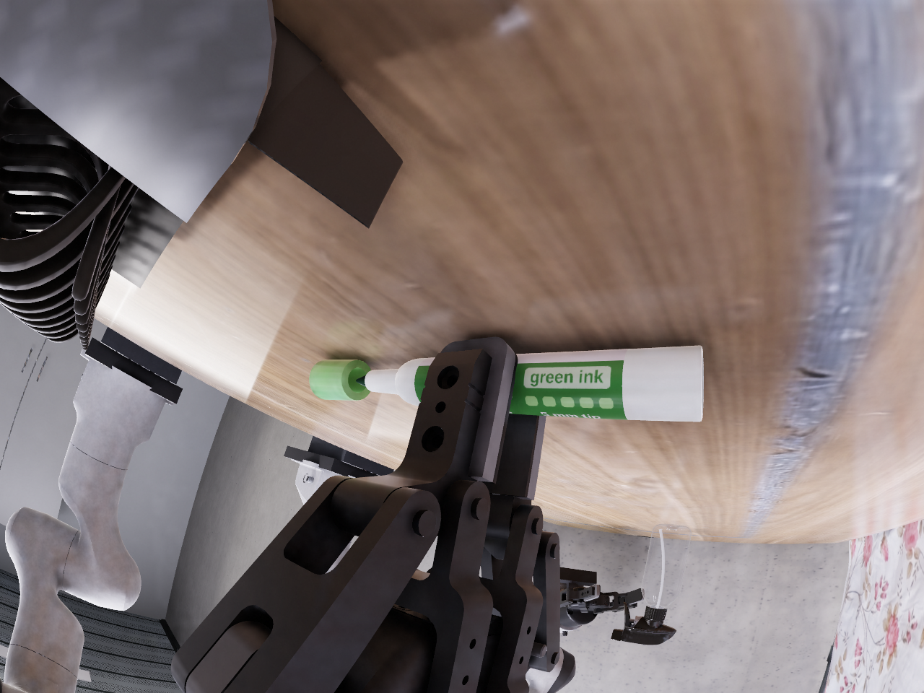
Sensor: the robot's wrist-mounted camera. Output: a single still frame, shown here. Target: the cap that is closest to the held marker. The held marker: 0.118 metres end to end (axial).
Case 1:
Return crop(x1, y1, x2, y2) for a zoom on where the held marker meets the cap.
crop(330, 350, 430, 450)
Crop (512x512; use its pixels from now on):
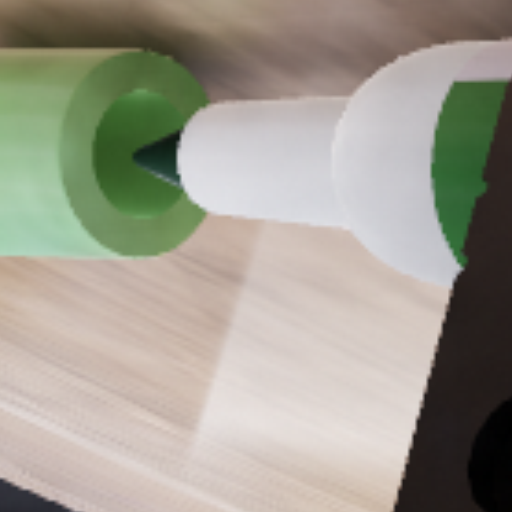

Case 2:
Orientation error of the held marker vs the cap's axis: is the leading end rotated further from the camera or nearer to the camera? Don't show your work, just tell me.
nearer

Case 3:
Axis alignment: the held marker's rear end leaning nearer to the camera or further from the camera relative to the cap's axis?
further
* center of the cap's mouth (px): [143, 154]
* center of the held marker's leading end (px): [147, 156]
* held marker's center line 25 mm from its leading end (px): [390, 164]
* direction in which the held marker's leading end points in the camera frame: [-0.82, 0.04, 0.57]
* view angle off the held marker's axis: 40°
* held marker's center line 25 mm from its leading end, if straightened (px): [377, 158]
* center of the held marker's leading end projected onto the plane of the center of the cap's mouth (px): [138, 156]
